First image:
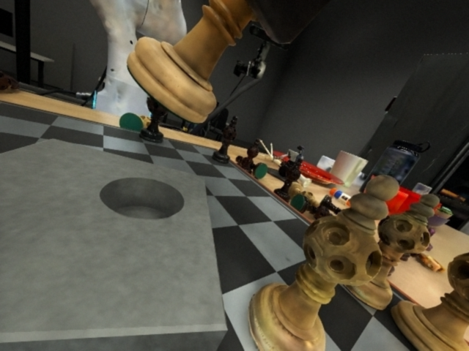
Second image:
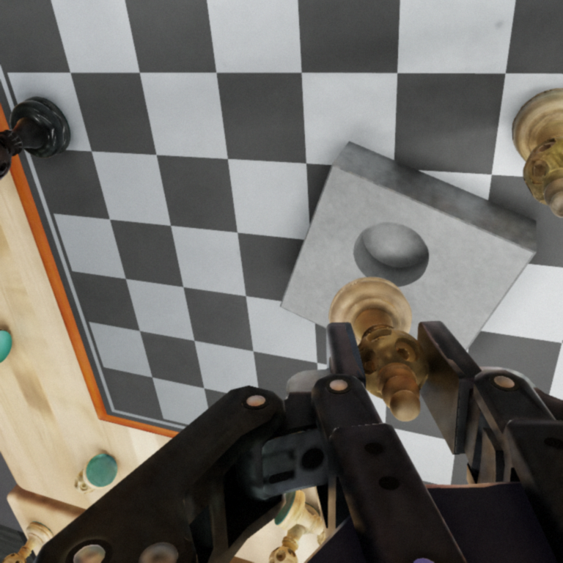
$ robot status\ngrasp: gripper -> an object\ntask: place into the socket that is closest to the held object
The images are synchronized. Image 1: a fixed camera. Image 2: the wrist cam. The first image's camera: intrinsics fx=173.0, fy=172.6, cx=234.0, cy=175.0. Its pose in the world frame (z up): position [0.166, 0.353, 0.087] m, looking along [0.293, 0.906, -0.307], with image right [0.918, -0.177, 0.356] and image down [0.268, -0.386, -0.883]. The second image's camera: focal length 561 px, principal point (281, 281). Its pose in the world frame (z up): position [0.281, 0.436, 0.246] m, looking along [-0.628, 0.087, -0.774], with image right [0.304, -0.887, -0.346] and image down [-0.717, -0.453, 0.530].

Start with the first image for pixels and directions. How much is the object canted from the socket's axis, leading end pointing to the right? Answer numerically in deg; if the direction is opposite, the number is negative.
-19.1
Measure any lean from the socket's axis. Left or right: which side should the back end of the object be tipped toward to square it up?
Left
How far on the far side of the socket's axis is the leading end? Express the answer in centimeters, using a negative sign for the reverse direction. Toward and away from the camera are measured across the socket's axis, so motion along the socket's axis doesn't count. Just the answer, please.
0.0
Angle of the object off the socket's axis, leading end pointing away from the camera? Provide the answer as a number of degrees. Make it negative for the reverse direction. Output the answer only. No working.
16.1
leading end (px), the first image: (169, 95)
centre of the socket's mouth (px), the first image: (147, 195)
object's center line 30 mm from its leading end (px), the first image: (228, 10)
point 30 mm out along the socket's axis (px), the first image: (163, 125)
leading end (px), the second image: (367, 312)
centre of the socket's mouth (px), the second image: (390, 255)
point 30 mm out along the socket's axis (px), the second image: (374, 295)
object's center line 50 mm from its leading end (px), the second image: (391, 379)
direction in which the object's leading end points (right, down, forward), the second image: [0.02, -0.32, 0.95]
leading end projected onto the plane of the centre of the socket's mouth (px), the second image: (390, 256)
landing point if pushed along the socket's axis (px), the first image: (145, 195)
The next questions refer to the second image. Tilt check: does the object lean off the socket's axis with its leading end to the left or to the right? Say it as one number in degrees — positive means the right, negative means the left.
-14.6
